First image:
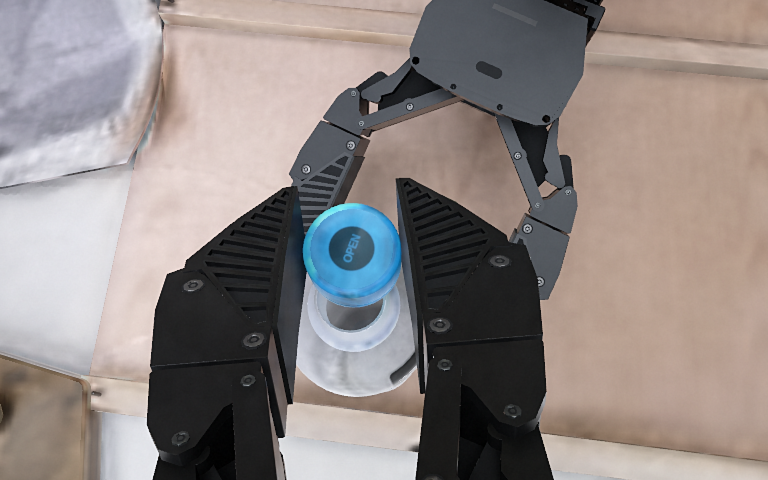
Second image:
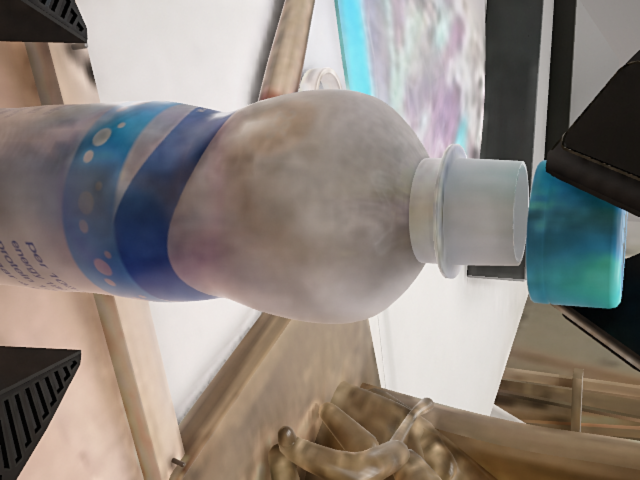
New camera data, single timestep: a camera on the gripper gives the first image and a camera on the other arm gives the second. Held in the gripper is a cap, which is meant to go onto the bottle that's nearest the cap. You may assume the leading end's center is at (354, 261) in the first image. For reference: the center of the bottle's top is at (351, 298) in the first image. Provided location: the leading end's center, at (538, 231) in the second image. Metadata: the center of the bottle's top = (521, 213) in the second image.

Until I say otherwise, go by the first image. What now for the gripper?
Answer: Shift the cap 1 mm left and 11 mm down in the image. Then slide it straight on.

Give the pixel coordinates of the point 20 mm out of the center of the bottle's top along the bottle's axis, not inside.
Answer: (346, 288)

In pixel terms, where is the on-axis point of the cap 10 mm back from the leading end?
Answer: (352, 253)

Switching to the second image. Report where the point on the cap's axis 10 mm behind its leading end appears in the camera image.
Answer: (587, 234)

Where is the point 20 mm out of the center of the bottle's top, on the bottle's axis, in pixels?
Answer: (614, 216)

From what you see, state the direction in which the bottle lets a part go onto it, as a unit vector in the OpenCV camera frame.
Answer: [-0.90, -0.05, 0.44]

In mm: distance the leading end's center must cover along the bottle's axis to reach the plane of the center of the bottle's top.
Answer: 5 mm

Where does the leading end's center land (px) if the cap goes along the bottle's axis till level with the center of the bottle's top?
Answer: (512, 230)

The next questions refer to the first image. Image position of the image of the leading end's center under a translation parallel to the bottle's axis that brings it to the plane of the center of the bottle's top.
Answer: (355, 264)
